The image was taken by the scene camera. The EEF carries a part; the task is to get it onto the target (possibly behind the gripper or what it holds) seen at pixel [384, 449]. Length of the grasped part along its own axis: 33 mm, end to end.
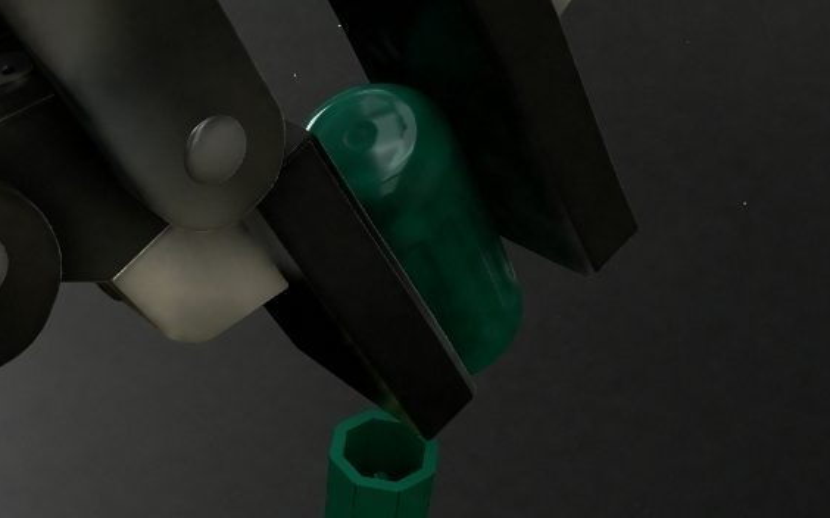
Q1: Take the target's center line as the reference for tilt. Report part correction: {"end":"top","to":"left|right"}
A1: {"end":"top","to":"right"}
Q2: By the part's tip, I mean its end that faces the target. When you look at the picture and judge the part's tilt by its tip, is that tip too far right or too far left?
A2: The tip is too far right.
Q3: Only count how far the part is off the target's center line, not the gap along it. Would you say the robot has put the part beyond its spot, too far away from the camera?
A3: Yes
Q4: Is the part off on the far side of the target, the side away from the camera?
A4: Yes
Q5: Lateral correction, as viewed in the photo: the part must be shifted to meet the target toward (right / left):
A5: Left
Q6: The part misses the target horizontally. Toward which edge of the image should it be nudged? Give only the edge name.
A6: left
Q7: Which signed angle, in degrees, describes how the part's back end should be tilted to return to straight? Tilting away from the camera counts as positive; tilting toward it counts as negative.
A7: +22°
